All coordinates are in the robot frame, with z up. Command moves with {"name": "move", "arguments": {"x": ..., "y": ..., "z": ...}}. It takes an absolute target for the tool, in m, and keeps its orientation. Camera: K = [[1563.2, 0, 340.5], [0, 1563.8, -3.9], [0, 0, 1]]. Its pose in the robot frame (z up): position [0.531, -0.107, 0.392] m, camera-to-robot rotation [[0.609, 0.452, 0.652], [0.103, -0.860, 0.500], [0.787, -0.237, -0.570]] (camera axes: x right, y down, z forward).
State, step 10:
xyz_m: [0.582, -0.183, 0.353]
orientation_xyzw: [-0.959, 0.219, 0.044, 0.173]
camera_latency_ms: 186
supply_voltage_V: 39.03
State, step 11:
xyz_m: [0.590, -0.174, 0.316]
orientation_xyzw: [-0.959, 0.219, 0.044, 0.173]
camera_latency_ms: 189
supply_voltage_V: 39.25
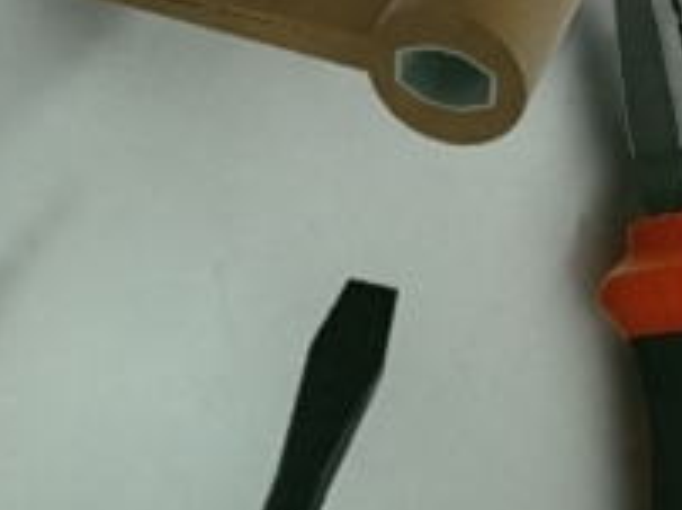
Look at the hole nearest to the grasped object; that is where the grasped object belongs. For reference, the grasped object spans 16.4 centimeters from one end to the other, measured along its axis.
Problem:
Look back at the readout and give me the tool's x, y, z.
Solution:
[0.590, -0.174, 0.316]

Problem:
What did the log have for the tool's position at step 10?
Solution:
[0.582, -0.183, 0.353]

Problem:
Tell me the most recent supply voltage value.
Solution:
39.25 V
